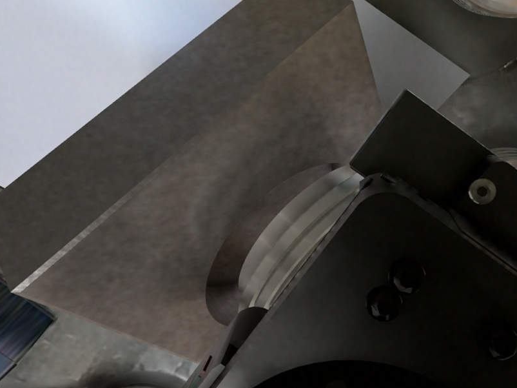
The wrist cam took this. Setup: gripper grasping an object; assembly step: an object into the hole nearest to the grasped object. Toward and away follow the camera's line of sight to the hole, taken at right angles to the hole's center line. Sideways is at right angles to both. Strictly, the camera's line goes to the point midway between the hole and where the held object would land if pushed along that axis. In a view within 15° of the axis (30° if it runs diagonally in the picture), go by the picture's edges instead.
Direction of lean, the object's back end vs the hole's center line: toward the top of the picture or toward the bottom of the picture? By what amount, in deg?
1 deg down
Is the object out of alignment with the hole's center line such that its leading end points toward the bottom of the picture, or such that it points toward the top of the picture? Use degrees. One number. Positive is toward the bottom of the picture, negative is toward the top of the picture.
-1
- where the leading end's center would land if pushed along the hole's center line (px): [301, 223]
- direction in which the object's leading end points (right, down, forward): [-0.67, -0.60, 0.45]
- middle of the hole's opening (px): [295, 248]
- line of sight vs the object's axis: 69 deg
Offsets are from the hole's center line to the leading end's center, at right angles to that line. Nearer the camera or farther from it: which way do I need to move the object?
Farther from it.
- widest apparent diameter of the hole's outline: 206 px
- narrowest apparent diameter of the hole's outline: 103 px
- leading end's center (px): [311, 233]
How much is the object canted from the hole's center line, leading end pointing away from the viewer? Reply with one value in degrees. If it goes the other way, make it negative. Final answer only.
-9
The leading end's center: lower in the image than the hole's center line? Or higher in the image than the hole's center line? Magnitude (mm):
8.9 mm higher
